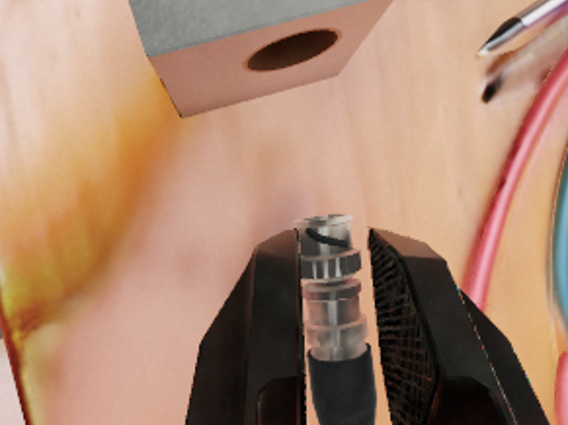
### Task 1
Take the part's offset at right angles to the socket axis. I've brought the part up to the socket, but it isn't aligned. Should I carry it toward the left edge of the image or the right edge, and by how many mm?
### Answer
The right edge, 3.3 mm
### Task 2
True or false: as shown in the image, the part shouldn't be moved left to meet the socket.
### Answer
True
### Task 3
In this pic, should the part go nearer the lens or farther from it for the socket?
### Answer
Farther
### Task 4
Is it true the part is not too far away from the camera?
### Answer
Yes
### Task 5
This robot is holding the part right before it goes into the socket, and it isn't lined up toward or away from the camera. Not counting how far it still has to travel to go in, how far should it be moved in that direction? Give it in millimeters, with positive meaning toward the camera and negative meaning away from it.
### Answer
-2.7 mm
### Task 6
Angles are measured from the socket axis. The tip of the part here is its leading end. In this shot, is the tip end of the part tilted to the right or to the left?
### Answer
It's tilted to the right.
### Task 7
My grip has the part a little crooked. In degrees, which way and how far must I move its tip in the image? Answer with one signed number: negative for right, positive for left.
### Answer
9°
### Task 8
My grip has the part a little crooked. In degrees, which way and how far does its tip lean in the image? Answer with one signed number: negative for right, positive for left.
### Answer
-9°
